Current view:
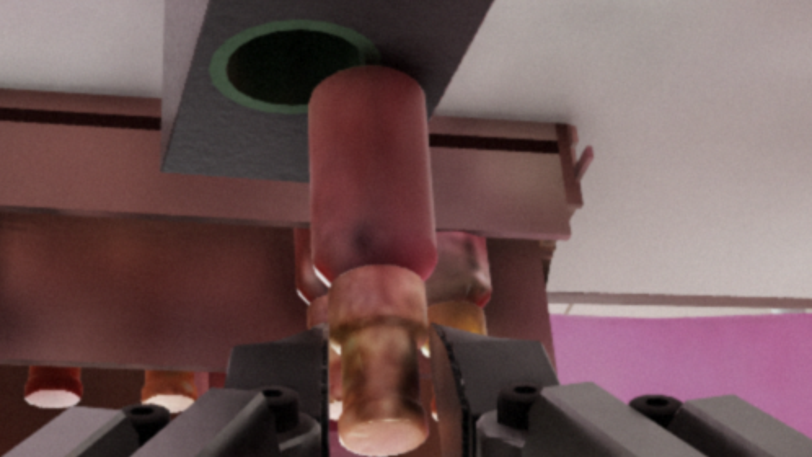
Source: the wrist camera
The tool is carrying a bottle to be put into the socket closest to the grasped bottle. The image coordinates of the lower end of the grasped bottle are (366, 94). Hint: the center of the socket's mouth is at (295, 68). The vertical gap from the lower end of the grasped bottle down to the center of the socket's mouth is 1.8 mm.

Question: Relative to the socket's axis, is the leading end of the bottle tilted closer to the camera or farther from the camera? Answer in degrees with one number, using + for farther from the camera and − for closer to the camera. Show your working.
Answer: If it were straight, the bottle would be seen about 59° from end-on
It's seen about 55° from end-on
Its back end leans 59 - 55 = 4° closer to the camera, so its leading end points farther from the camera
=> 4

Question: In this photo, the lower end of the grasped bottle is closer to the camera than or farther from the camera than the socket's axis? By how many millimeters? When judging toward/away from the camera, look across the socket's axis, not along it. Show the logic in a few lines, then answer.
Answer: Leading end at (366, 94), socket at (295, 68)
Gap along the axis ≈ 1.8 mm
Pushed straight in, it lands at (366, 85)
Its miss has a component of 19.9 px farther from the camera
Scale that way ≈ 3.33 px/mm
Offset = 19.9 / 3.33 = 6.0 mm
=> 6.0 mm farther

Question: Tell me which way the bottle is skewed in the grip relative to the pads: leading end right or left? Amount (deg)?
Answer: 1° left

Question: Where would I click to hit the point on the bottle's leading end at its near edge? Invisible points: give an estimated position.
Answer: (366, 60)

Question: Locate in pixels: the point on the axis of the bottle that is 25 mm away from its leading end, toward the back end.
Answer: (374, 230)

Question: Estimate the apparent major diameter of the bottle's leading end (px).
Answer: 115

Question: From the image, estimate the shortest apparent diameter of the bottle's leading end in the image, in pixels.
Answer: 65

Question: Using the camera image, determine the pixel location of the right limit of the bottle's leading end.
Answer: (424, 92)

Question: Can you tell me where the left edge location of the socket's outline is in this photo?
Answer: (225, 72)

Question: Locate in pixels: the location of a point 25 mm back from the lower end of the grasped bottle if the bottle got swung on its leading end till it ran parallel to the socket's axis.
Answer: (375, 234)

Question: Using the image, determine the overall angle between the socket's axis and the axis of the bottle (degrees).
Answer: 3
